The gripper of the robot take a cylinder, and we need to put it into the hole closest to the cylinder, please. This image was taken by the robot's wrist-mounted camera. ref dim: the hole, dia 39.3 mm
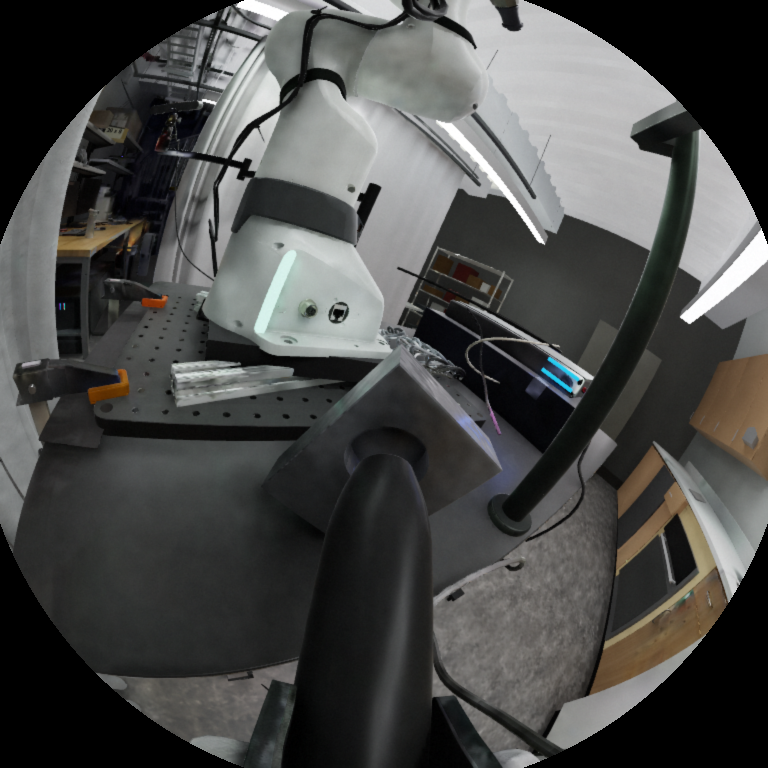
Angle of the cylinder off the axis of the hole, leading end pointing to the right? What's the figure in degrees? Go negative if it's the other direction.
-1
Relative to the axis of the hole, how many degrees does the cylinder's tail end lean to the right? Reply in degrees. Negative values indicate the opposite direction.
1
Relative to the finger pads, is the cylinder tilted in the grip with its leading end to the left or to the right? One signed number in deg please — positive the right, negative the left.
-1
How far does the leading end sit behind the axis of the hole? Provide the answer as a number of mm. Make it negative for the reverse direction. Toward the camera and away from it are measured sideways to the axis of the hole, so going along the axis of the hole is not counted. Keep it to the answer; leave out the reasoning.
0.4
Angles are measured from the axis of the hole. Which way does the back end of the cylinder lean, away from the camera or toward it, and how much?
Away from the camera, 10 degrees.
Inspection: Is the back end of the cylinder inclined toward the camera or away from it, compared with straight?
The back end is inclined 10° away from the camera.
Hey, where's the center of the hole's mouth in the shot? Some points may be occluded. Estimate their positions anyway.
(386, 462)
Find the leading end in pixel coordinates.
(385, 470)
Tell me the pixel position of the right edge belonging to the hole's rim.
(428, 467)
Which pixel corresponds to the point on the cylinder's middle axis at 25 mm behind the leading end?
(380, 518)
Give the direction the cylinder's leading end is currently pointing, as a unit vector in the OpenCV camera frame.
[0.08, -0.54, 0.84]
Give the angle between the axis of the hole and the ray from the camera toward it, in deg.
39
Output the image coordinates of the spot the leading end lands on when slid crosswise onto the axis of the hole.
(385, 469)
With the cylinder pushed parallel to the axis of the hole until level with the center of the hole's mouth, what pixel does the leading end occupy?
(385, 463)
